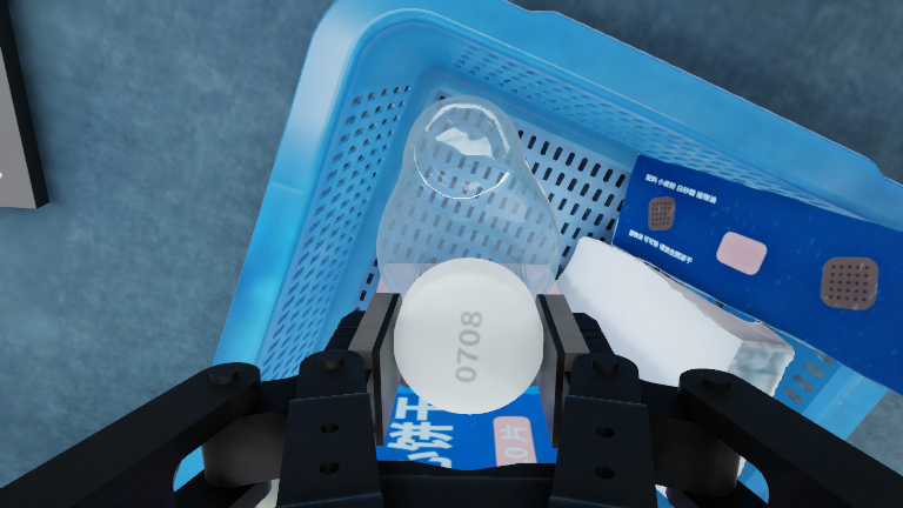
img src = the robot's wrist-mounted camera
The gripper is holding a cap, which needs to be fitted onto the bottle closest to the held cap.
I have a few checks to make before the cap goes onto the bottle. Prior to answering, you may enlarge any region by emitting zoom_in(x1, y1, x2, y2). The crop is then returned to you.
zoom_in(380, 210, 580, 410)
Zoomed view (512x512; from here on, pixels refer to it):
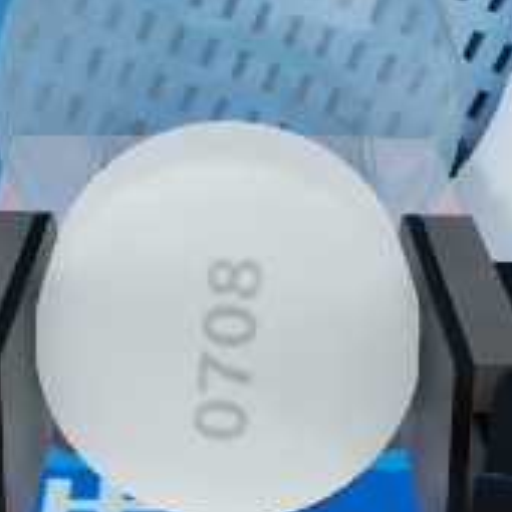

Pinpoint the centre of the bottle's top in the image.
(233, 236)

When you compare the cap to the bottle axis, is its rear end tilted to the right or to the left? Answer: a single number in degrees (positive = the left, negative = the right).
1

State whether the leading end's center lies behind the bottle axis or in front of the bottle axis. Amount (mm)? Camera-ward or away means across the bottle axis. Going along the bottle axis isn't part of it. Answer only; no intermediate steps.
2.7 mm behind

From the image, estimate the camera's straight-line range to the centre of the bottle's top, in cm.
16.1 cm

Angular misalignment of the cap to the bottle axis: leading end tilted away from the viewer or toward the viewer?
Away

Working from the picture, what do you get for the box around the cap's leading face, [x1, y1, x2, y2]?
[52, 117, 403, 449]

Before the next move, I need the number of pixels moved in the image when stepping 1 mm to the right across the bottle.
9.5

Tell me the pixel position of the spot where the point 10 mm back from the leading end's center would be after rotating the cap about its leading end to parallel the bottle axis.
(229, 340)

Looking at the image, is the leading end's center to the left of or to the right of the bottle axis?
Left

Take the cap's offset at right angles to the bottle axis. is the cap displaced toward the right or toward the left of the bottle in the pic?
toward the left

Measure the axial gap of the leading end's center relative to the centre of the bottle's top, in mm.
6.0

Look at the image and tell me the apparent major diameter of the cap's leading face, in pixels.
351

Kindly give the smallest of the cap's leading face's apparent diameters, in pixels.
330

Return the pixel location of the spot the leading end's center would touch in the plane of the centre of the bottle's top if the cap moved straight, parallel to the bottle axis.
(226, 259)

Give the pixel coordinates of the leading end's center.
(227, 287)

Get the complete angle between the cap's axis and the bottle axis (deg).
10
